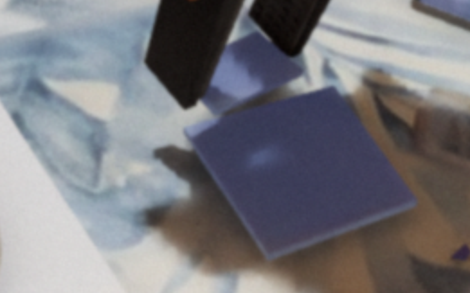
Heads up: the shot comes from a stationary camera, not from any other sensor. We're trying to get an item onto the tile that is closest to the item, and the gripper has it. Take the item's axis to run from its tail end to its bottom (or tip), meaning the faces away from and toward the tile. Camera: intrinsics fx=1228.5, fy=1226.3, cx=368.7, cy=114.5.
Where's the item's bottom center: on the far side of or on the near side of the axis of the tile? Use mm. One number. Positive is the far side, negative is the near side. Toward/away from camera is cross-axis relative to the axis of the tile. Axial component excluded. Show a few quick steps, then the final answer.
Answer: Bottom at (239, 75), tile at (301, 161)
Gap along the axis ≈ 25.1 mm
Pushed straight on, it lands at (240, 134)
Its miss has a component of 27.8 px to the far side
Scale that way ≈ 2.09 px/mm
Offset = 27.8 / 2.09 = 13.3 mm
Answer: 13.3
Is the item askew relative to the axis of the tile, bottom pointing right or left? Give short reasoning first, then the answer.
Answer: Bottom at (239, 75)
10 mm back along its center line: (247, 54)
If it were straight, that would be at (238, 50)
The difference has a component of 8.7 px right
At about 3.24 px/mm, that's 8.7 / 3.24 = 2.7 mm
Its tail end leans asin(2.7 / 10) = 16° that way, so its bottom points left
Answer: Left
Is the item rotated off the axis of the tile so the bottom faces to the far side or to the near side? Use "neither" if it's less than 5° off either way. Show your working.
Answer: Bottom at (239, 75)
10 mm back along its center line: (247, 54)
If it were straight, that would be at (238, 50)
The difference has a component of 3.3 px to the near side
At about 2.0 px/mm, that's 3.3 / 2.0 = 1.6 mm
Its tail end leans asin(1.6 / 10) = 9° that way, so its bottom points to the far side
Answer: Far side
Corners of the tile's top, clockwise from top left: (183, 127), (330, 81), (424, 197), (266, 255)
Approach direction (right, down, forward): [-0.05, 0.75, 0.66]
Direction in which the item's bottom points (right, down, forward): [-0.33, 0.61, 0.73]
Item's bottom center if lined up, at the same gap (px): (302, 102)
